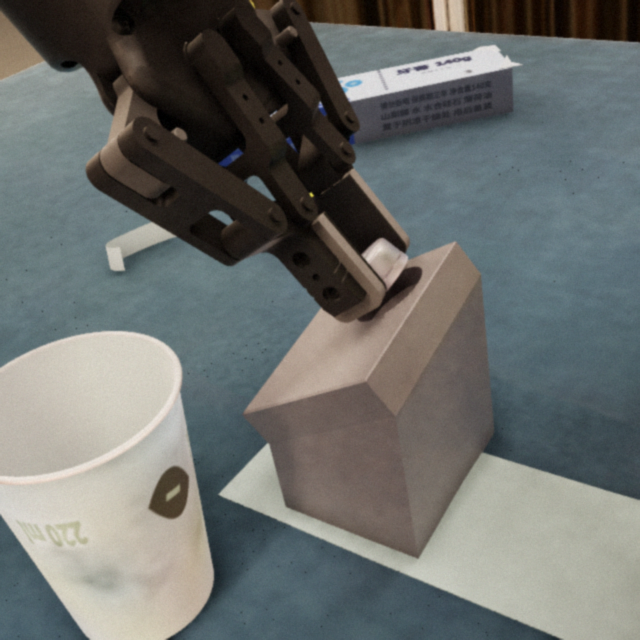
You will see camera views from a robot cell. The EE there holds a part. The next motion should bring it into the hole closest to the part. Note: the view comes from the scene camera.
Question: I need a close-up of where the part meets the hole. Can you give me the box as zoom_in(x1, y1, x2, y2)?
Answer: zoom_in(320, 230, 440, 350)
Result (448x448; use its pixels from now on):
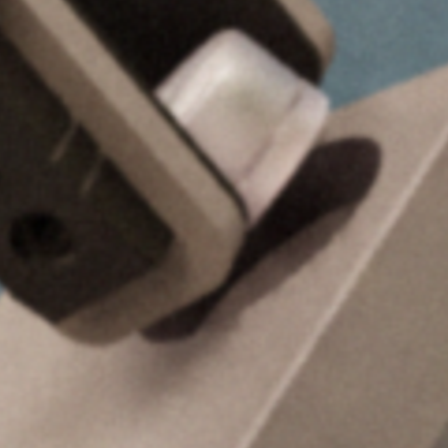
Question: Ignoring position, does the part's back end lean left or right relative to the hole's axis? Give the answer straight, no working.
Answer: Left
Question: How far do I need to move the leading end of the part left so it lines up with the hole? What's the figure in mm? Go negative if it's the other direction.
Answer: 0.3
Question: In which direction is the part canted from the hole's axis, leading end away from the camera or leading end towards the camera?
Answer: Towards
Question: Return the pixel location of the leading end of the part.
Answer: (236, 207)
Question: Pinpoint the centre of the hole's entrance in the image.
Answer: (257, 238)
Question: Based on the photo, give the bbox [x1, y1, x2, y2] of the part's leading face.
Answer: [145, 99, 330, 315]
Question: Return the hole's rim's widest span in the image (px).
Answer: 306 px
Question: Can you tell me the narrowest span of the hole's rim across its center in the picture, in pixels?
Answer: 97 px
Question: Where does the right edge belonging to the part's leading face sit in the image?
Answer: (328, 99)
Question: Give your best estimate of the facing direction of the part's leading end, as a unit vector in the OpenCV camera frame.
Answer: [0.76, 0.63, 0.14]
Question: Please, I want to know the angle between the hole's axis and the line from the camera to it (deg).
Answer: 71 degrees
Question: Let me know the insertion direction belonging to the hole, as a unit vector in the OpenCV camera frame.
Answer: [0.62, 0.73, 0.29]
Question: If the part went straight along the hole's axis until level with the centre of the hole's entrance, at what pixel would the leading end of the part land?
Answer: (261, 237)
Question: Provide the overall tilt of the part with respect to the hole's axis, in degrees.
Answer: 14 degrees
